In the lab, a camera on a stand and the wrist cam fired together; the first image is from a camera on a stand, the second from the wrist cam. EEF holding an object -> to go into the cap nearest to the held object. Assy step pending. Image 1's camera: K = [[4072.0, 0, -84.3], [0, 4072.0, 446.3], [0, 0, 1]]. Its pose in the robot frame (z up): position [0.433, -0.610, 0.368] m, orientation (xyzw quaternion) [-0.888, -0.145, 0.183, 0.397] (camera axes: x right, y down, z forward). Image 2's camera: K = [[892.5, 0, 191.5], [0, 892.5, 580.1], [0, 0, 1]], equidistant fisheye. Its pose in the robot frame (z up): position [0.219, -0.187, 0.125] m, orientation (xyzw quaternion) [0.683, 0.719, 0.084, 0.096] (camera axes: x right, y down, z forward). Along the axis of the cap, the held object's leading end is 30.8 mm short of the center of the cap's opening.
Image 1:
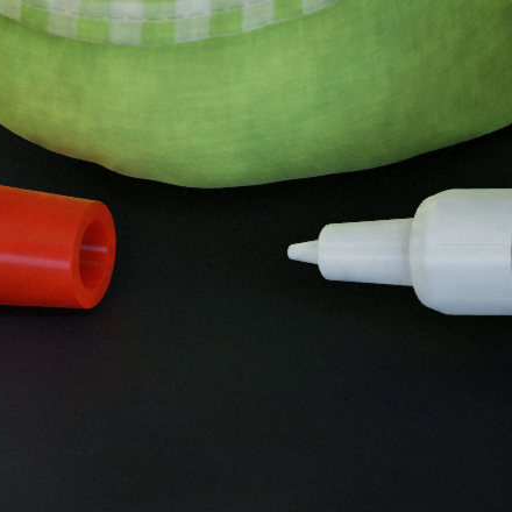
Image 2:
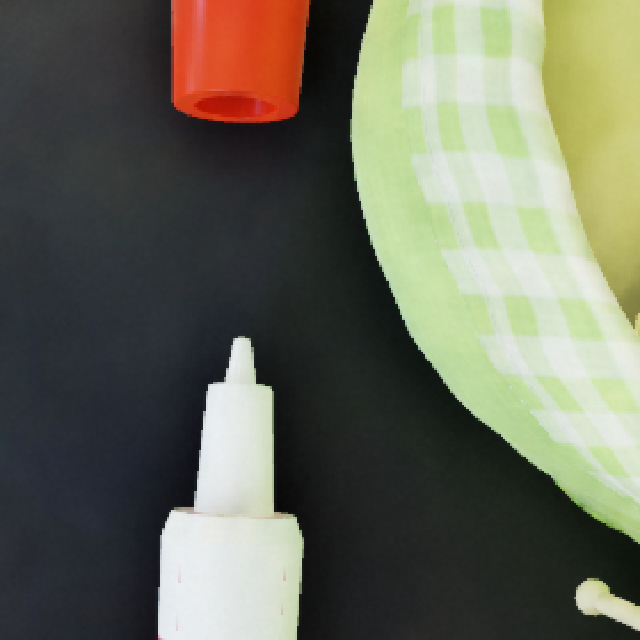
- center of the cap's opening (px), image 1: [94, 255]
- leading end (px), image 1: [289, 252]
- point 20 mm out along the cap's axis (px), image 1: [218, 267]
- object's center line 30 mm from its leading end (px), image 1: [481, 251]
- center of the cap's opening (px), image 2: [235, 107]
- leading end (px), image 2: [242, 338]
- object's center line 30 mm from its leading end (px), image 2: [230, 574]
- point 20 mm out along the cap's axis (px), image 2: [228, 255]
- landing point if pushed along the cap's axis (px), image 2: [254, 103]
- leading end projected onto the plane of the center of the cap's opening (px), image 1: [96, 232]
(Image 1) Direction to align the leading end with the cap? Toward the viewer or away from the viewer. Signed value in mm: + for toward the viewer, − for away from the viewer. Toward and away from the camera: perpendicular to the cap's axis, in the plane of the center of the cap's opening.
0.1
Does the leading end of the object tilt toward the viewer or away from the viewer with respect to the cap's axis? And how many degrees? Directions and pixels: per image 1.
away, 4 deg
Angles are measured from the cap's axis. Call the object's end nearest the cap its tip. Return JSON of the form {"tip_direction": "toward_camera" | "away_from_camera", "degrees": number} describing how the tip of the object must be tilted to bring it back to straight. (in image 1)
{"tip_direction": "toward_camera", "degrees": 4}
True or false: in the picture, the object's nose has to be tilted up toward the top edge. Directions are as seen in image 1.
True
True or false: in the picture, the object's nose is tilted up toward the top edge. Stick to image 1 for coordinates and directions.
False
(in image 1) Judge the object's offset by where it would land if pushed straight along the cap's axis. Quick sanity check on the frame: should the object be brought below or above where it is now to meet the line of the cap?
Below
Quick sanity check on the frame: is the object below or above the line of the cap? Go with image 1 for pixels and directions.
Above
